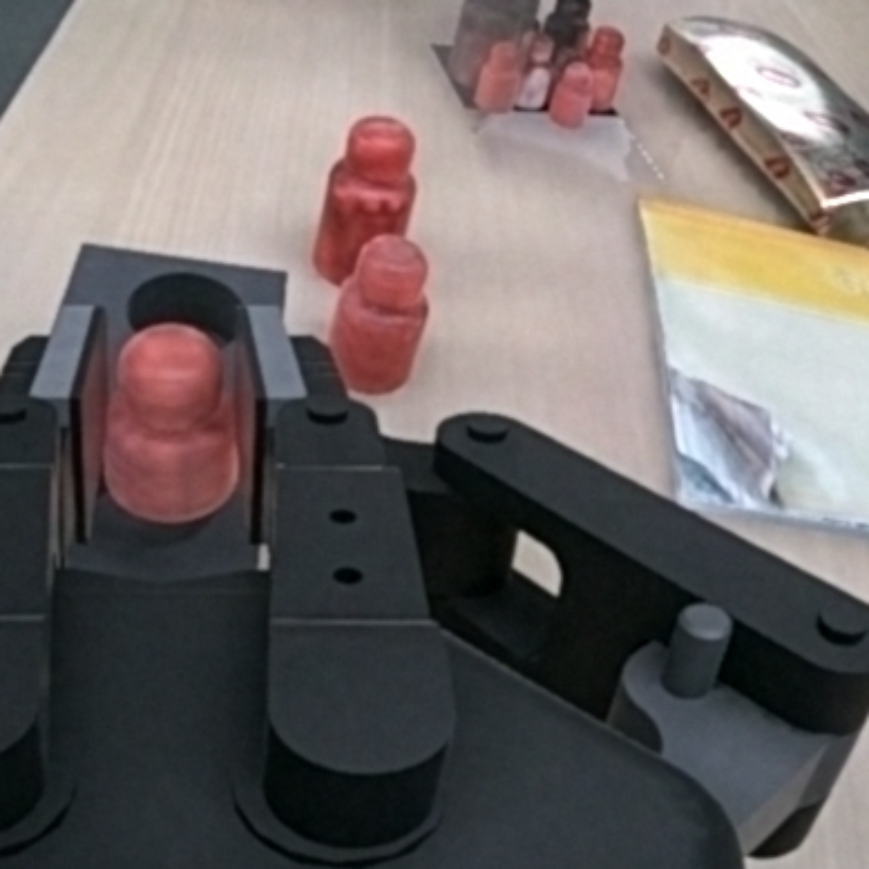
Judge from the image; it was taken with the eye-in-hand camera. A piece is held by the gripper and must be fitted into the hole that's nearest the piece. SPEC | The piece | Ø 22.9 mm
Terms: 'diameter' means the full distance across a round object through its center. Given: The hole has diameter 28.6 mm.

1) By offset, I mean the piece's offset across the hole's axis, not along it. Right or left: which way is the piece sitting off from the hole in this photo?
right

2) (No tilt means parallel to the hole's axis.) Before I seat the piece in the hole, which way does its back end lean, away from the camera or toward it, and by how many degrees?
Away from the camera, by 4 degrees.

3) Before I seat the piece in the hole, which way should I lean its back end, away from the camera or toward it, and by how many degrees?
Toward the camera, by 4 degrees.

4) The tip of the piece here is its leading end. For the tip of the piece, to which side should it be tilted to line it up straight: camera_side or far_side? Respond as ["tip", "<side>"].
["tip", "far_side"]

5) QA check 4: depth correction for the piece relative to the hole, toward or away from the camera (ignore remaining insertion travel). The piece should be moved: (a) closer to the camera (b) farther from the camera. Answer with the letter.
b

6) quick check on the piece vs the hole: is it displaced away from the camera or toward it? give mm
toward the camera, 14 mm

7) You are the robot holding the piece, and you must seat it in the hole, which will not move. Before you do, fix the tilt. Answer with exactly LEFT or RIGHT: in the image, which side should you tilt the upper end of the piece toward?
RIGHT

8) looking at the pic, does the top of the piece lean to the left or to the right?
left

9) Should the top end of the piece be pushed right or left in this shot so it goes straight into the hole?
Right.
